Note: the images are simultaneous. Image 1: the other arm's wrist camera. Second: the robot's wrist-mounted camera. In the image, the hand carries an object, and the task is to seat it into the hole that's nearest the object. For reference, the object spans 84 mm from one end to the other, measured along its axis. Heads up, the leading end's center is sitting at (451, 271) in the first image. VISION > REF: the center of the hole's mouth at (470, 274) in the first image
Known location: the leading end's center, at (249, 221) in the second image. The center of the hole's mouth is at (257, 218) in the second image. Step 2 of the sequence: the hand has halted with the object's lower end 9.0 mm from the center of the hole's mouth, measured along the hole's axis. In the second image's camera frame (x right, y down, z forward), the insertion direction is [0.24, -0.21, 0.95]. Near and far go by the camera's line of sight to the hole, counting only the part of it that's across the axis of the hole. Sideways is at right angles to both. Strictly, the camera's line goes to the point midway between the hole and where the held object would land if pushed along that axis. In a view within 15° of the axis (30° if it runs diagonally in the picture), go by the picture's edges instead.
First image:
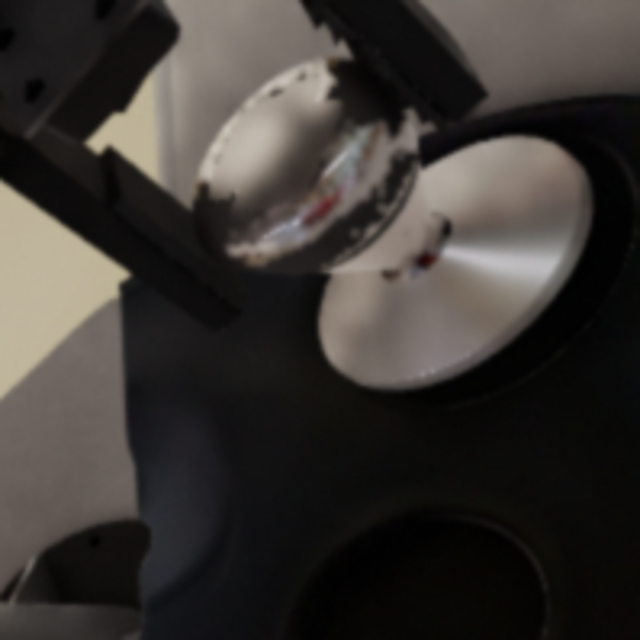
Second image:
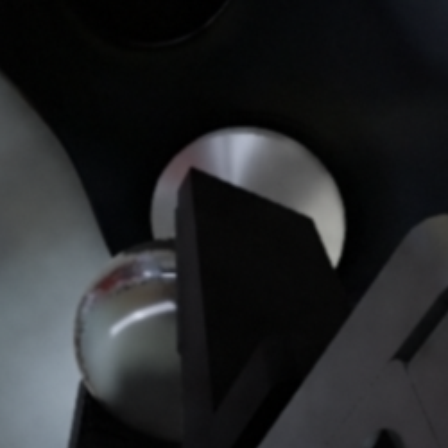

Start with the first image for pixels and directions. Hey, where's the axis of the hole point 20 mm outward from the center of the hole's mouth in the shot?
(430, 264)
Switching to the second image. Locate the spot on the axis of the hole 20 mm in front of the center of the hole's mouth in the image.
(237, 229)
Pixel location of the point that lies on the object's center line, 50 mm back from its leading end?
(208, 292)
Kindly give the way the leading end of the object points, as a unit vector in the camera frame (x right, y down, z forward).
[0.14, -0.37, 0.92]
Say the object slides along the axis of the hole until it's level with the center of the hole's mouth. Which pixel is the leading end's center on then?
(257, 217)
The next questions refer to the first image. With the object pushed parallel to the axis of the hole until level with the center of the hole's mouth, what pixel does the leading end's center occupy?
(469, 276)
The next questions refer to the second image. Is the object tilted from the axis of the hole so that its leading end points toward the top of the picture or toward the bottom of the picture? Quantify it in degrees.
Up, 11.1 deg
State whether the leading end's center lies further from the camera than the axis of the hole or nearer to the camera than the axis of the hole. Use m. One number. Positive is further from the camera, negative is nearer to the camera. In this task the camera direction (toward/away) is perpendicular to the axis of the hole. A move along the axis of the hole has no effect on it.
0.000
